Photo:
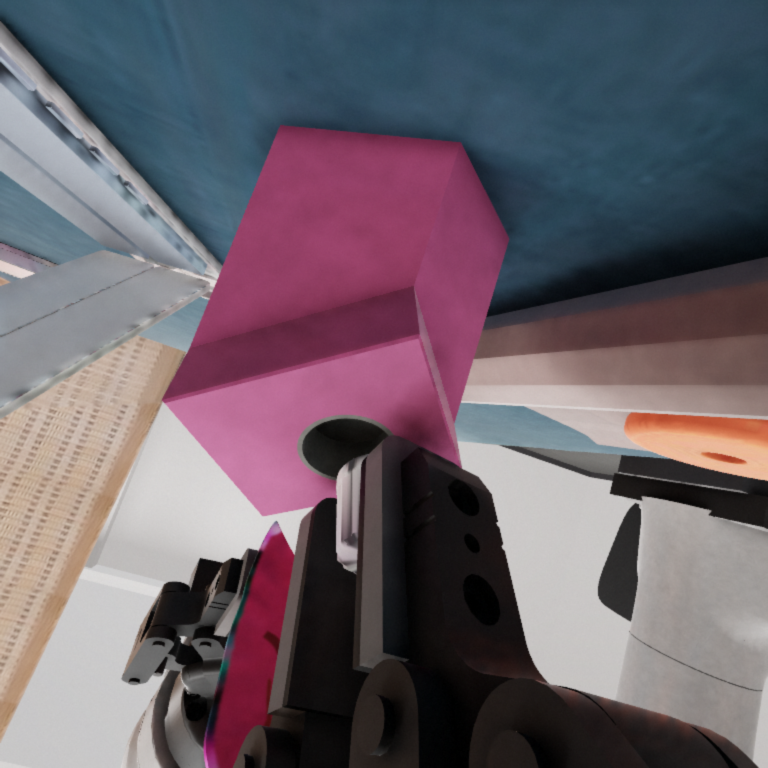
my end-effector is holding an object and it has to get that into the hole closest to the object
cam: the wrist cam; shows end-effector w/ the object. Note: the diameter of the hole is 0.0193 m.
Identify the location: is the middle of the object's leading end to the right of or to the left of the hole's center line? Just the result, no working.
right
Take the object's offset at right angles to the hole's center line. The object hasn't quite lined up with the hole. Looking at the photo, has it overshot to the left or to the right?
It has overshot to the right.
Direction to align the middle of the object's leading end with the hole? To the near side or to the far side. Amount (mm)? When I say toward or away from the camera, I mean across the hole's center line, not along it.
near side, 6 mm
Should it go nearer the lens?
Yes
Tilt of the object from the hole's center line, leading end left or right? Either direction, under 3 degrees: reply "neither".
neither
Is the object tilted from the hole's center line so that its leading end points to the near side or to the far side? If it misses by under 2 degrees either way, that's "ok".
far side
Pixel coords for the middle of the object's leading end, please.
(376, 481)
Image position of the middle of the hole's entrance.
(348, 450)
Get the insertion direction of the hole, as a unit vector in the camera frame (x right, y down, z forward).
[-0.01, -0.65, 0.76]
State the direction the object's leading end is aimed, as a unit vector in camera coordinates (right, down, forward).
[-0.03, -0.59, 0.81]
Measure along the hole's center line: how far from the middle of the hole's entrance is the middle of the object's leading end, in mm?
3 mm
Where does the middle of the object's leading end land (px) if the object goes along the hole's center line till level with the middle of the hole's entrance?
(376, 469)
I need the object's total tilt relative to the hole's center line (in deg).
5 degrees
